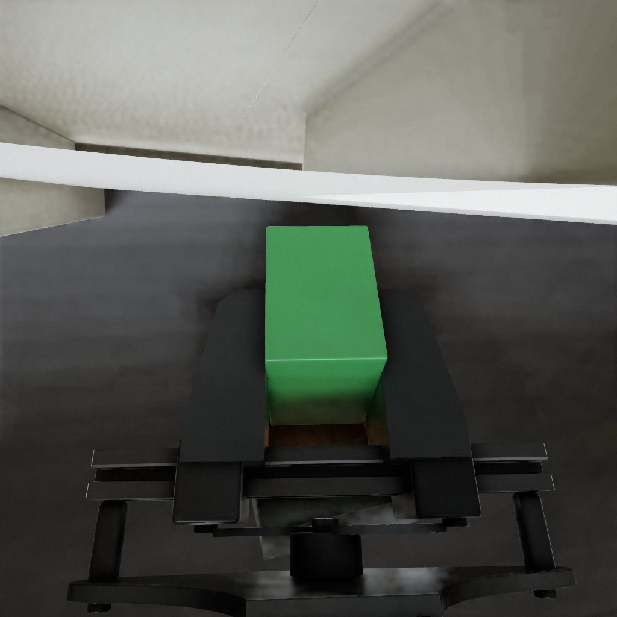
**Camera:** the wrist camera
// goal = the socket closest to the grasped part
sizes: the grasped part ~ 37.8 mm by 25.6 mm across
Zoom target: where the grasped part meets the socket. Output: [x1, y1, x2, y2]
[120, 240, 470, 590]
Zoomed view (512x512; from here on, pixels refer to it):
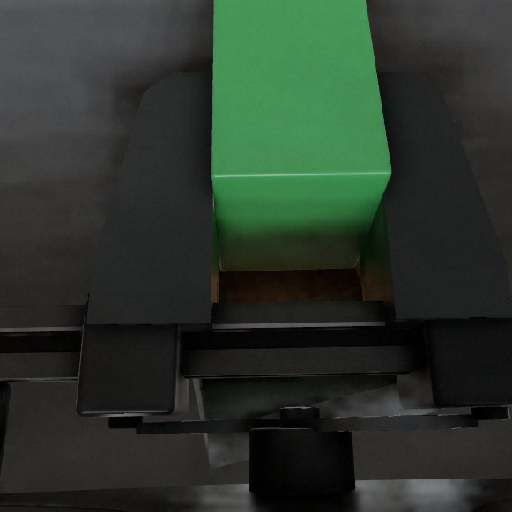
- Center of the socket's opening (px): (281, 206)
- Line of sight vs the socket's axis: 33.3°
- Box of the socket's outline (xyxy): [194, 120, 382, 314]
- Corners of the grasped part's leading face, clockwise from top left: (220, 103), (337, 102), (355, 268), (220, 272)
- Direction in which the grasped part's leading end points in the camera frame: [-0.04, 0.56, 0.83]
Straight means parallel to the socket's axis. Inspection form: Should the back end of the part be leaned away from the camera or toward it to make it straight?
The back end should be leaned 8.2° away from the camera.
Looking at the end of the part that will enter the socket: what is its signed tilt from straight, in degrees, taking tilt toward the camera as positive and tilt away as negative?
-8.2°
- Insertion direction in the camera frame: [-0.05, 0.67, 0.74]
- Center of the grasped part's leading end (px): (283, 180)
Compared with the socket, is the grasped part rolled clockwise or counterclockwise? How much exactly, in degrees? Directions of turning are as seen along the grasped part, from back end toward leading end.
11.2° clockwise
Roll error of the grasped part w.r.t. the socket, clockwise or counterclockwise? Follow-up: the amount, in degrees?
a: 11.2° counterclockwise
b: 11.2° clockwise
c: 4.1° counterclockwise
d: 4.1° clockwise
b
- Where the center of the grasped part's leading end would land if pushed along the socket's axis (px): (281, 196)
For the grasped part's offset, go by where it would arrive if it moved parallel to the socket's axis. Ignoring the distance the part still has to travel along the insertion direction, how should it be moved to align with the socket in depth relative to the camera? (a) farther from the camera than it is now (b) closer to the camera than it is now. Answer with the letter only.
b
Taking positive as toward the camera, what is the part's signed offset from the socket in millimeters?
-2.4 mm
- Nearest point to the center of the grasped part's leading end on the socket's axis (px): (282, 190)
